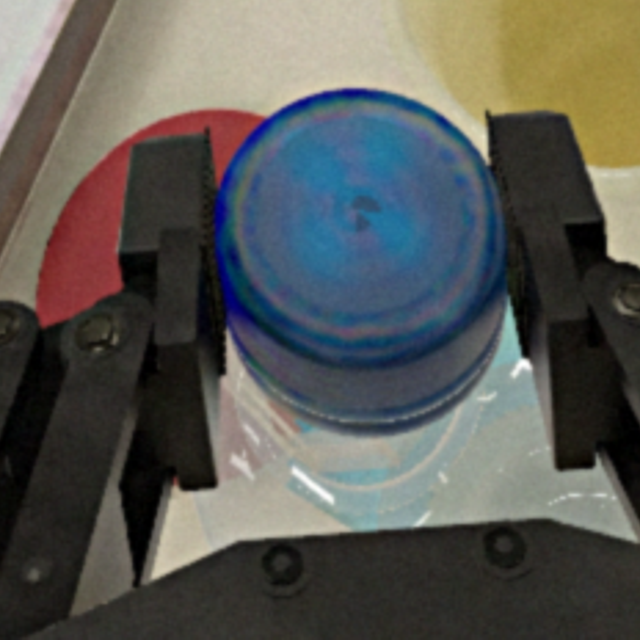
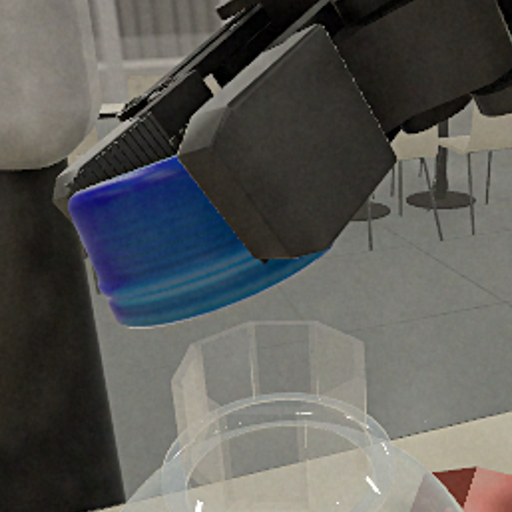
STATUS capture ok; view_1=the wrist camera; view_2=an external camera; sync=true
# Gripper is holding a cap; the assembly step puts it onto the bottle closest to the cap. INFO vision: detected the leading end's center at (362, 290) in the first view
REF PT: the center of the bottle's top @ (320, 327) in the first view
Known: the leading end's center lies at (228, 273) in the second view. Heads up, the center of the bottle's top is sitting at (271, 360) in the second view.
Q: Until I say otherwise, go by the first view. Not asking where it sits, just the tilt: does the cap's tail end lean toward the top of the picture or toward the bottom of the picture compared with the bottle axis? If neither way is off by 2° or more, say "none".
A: up
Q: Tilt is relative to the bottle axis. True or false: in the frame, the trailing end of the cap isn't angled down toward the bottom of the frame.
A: True
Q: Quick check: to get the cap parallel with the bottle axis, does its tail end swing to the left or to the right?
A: left
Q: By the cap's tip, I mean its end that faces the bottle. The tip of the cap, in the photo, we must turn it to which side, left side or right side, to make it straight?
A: right
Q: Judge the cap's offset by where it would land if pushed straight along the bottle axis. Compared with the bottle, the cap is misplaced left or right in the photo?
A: Right
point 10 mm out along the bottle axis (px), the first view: (295, 302)
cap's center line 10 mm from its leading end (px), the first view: (359, 244)
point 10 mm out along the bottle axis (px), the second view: (266, 290)
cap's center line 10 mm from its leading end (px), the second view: (201, 205)
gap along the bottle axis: 10.3 mm
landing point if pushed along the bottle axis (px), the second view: (234, 341)
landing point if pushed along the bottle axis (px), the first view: (386, 317)
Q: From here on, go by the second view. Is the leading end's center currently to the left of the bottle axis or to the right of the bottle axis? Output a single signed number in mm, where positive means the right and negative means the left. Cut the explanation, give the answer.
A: -4.8
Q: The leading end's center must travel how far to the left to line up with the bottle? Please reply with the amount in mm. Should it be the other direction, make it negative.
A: -4.8
